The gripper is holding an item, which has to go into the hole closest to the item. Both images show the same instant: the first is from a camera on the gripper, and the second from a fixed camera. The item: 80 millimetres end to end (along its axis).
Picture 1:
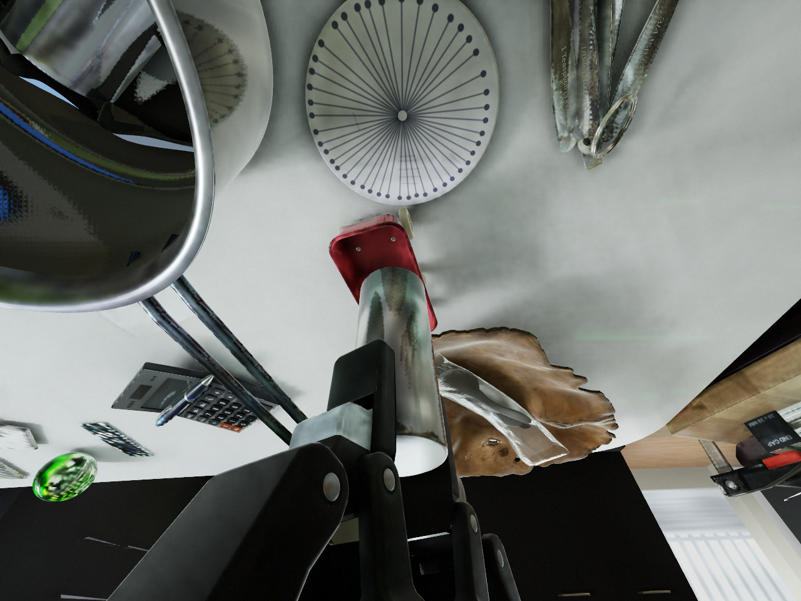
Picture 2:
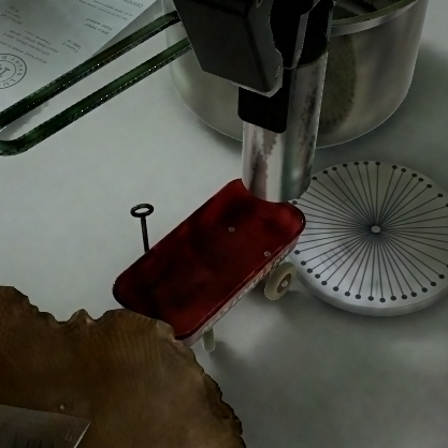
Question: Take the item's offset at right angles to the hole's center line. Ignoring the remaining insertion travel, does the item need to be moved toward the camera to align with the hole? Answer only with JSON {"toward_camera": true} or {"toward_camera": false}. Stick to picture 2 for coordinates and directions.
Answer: {"toward_camera": true}

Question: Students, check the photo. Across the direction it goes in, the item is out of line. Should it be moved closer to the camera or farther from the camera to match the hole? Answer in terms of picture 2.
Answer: Closer

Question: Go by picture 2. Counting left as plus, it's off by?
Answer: -30 mm

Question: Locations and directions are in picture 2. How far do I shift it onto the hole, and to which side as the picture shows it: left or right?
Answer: 30 mm to the left

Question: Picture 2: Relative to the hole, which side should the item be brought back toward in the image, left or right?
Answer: Left

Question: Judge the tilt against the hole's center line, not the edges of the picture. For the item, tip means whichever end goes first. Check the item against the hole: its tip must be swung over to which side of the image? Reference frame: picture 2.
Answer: Right

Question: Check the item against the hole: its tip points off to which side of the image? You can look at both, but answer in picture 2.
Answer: Left

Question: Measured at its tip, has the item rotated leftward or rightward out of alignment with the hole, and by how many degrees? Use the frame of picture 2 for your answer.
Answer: Leftward, 2°
